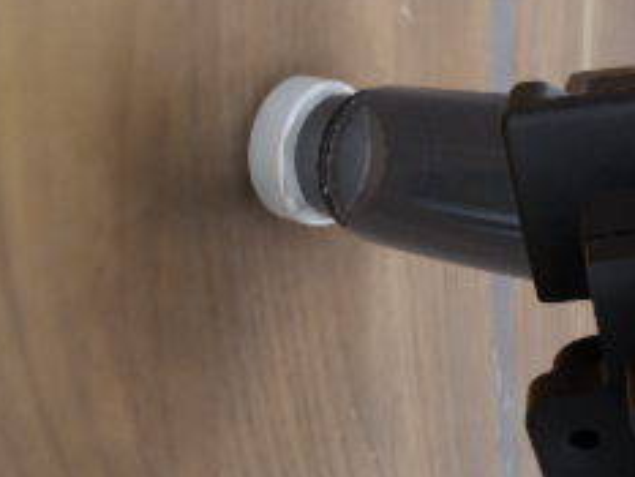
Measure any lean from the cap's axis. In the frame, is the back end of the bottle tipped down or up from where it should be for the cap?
up

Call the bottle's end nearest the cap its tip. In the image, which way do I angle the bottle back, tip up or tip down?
Tip up

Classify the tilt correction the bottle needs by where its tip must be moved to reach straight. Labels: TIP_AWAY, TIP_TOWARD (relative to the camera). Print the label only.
TIP_TOWARD
